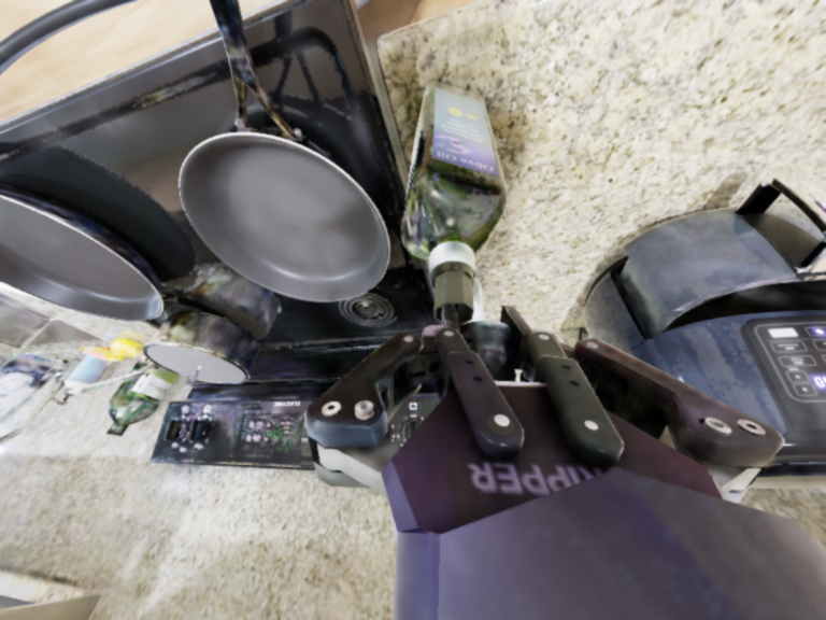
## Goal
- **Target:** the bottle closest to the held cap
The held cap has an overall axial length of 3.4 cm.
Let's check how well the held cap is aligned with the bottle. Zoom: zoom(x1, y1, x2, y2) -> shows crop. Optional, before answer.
zoom(410, 240, 560, 390)
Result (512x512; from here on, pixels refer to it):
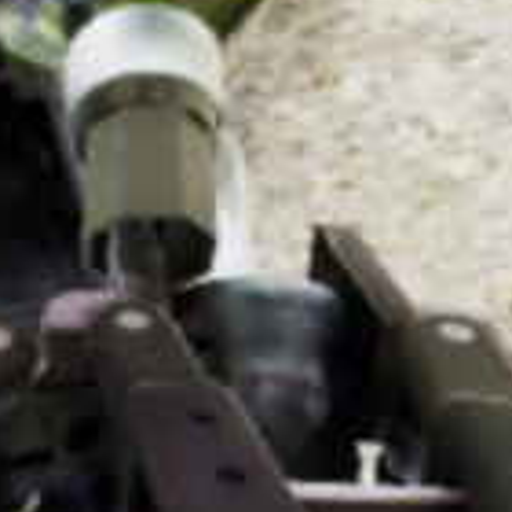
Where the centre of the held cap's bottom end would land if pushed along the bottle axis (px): [237, 240]
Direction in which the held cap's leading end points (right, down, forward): [0.04, -0.90, 0.43]
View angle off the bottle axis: 53.8°
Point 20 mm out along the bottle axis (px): [150, 351]
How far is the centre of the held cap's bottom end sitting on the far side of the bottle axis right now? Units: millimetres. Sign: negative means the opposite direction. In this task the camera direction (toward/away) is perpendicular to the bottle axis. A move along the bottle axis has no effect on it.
-2.7
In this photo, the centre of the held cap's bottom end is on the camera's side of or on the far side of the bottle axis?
Camera's side
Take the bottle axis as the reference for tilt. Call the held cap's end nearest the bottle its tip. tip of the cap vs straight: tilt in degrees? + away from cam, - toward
-11.6°
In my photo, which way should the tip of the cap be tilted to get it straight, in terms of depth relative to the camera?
Away from the camera
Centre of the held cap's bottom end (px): [244, 312]
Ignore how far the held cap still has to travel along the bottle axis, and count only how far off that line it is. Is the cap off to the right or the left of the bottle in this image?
The right
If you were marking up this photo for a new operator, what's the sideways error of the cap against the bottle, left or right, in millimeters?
Right, 15.9 mm
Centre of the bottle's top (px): [147, 254]
